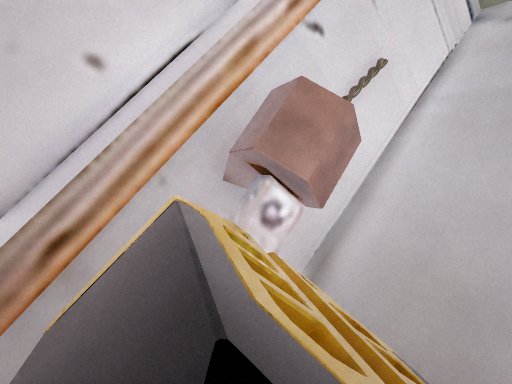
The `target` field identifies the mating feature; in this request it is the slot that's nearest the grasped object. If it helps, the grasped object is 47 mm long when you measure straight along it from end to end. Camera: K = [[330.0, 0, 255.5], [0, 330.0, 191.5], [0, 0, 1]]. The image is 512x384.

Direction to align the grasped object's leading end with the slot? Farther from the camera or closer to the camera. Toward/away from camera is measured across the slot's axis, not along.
farther

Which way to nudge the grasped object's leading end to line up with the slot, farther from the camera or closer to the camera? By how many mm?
11 mm farther

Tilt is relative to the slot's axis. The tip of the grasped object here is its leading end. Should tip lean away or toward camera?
away

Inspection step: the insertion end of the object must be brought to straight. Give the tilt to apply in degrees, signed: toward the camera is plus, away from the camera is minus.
-2°
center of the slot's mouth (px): [274, 180]
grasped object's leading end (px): [284, 189]
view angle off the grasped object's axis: 75°
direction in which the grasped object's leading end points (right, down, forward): [0.54, -0.82, 0.21]
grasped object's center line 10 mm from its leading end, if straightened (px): [265, 219]
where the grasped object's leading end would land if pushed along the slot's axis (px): [291, 177]
